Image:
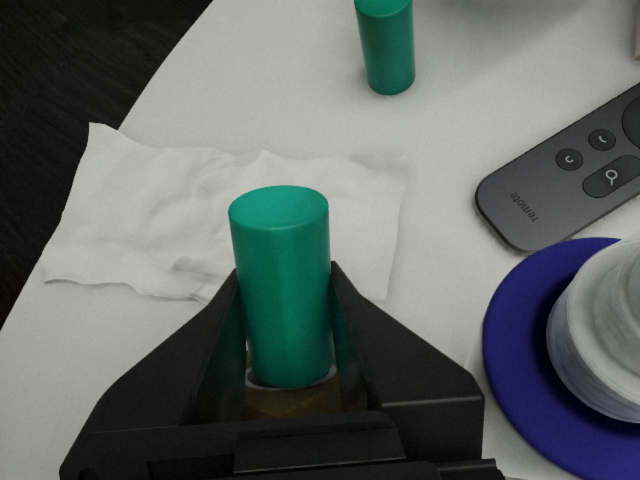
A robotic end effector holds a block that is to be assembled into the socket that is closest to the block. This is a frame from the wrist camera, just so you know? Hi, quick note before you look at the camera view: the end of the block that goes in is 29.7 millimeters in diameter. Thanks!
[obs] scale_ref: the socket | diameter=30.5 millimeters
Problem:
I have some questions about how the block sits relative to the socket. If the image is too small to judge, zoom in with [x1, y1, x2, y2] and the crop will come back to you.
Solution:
[150, 150, 480, 480]
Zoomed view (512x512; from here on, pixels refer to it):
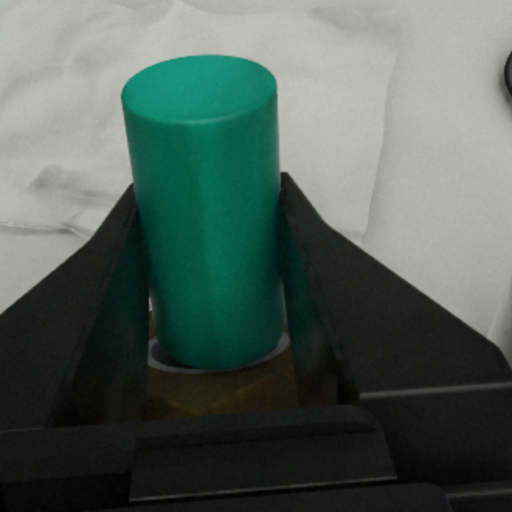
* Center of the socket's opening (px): (214, 344)
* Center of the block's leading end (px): (220, 323)
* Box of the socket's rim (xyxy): [150, 324, 278, 369]
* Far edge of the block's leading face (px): (216, 281)
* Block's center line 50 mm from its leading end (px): (202, 129)
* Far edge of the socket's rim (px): (213, 324)
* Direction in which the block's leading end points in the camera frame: [0.05, 0.87, 0.49]
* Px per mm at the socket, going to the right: 4.2
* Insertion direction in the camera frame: [0.07, 0.99, 0.09]
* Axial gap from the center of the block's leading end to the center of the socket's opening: 7 mm
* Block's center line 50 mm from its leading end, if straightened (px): (202, 102)
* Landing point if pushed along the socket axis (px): (223, 355)
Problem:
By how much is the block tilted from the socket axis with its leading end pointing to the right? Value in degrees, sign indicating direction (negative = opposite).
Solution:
0.8
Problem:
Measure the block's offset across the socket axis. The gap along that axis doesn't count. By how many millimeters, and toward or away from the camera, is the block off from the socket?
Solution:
8 mm toward the camera.
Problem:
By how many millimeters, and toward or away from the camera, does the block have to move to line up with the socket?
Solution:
8 mm away from the camera.
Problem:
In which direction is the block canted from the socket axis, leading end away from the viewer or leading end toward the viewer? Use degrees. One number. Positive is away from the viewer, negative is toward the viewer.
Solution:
24.4
